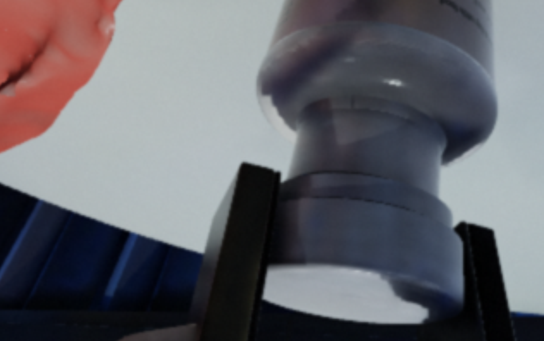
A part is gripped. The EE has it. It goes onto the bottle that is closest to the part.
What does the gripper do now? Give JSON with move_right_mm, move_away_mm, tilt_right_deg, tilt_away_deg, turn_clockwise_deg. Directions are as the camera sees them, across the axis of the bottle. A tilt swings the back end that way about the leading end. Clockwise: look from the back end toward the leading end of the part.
{"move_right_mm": -0.2, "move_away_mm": 2.6, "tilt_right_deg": -2, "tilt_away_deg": 1, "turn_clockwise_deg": 0}
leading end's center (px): (359, 212)
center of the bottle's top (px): (360, 204)
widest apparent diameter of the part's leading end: 184 px
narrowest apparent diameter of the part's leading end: 66 px
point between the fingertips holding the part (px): (354, 215)
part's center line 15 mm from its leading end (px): (350, 295)
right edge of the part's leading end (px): (451, 224)
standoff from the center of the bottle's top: 3 mm
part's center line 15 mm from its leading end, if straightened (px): (347, 295)
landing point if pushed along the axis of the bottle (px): (361, 199)
